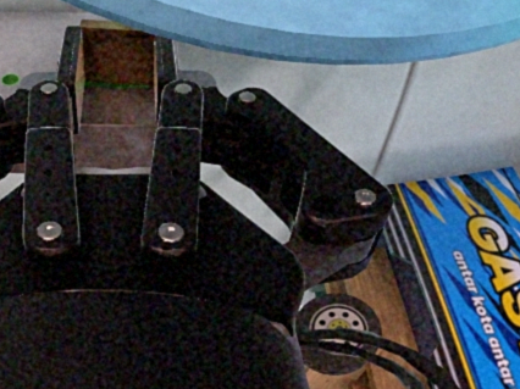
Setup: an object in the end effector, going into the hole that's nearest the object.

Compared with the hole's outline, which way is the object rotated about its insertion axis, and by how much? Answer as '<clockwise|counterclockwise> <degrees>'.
clockwise 6
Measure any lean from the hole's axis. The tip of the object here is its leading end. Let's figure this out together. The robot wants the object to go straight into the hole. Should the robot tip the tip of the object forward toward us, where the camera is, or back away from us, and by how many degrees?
Back away from us, 3 degrees.
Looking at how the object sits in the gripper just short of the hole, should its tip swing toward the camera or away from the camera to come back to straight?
Its tip should swing 3° away from the camera.
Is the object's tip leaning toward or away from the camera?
It's leaning toward the camera.
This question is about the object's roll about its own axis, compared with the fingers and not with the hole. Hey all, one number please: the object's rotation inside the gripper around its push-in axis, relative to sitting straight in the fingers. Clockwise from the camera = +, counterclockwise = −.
7°
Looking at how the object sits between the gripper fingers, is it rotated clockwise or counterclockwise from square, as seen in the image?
Clockwise
